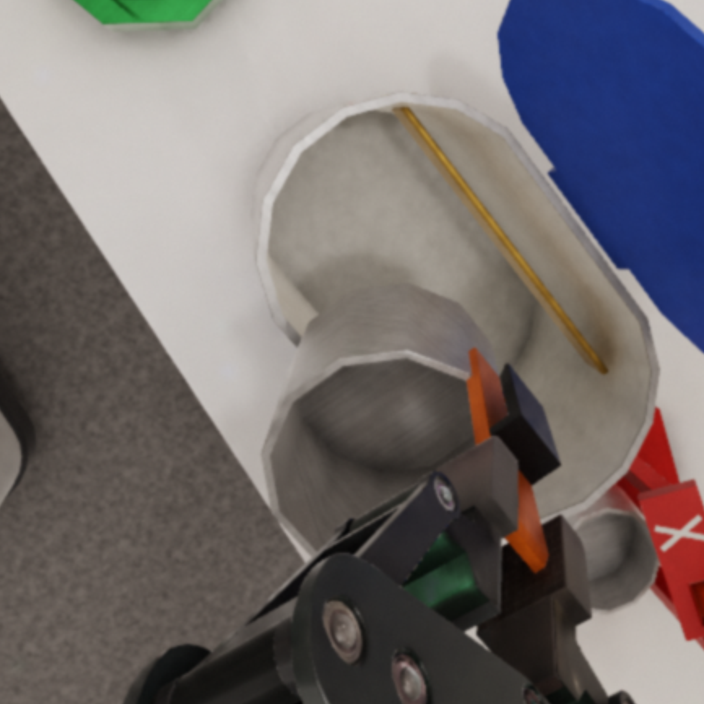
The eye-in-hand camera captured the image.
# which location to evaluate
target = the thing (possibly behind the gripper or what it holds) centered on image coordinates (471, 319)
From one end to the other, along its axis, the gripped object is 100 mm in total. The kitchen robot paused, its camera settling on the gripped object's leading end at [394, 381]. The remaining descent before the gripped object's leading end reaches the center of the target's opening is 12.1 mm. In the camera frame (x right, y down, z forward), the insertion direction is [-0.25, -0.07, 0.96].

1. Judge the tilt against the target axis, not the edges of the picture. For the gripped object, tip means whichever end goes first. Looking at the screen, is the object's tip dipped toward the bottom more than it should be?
No

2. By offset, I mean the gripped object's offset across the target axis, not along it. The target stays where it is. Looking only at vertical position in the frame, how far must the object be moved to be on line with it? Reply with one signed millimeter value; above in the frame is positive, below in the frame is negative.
+13.6 mm

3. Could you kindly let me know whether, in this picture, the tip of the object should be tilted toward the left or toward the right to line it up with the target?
The tip should be tilted toward the left.

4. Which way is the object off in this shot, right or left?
It's off to the left.

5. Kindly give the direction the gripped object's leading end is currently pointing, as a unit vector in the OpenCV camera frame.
[-0.06, -0.22, 0.97]

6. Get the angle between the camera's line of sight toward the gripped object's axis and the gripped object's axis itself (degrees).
26°

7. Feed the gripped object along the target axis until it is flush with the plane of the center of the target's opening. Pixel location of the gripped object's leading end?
[386, 369]
